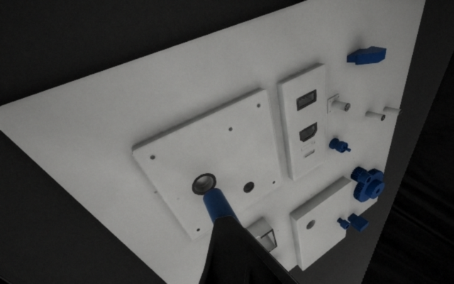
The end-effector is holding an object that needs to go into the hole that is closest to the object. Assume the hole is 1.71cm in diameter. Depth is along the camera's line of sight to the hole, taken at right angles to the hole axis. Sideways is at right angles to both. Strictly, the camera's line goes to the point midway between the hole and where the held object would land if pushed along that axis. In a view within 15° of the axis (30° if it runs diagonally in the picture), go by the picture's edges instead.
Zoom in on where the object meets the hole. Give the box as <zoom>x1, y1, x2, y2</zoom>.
<zoom>140, 140, 240, 240</zoom>
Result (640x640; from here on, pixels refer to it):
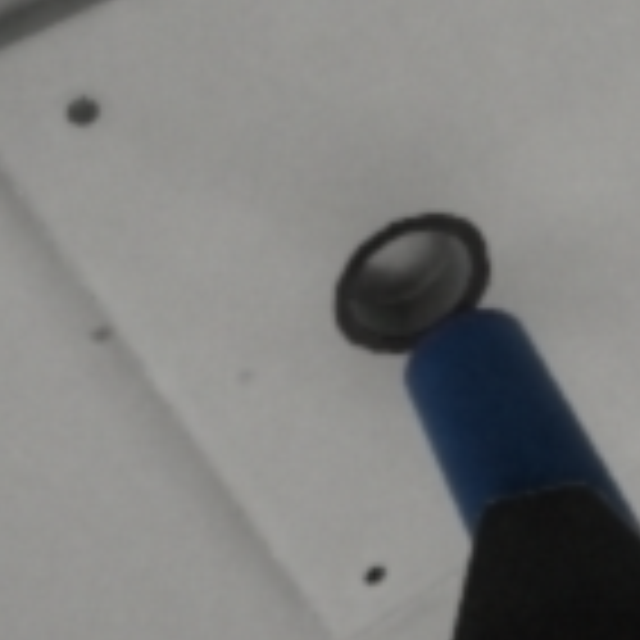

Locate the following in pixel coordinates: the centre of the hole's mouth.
(413, 286)

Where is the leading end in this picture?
(466, 360)

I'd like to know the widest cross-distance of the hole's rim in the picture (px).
132 px

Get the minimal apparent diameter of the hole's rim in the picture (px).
97 px

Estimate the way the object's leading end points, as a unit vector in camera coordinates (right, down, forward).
[-0.39, -0.40, 0.83]

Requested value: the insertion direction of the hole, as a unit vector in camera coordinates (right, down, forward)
[-0.43, -0.38, 0.81]

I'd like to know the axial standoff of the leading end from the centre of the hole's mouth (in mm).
16.6 mm

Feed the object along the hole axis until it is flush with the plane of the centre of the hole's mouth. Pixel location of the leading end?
(420, 283)

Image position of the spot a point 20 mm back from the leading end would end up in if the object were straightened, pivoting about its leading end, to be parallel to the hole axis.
(535, 475)

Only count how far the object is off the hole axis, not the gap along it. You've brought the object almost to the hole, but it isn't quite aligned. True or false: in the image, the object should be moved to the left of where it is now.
True

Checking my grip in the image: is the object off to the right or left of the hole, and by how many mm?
Right, 1.0 mm
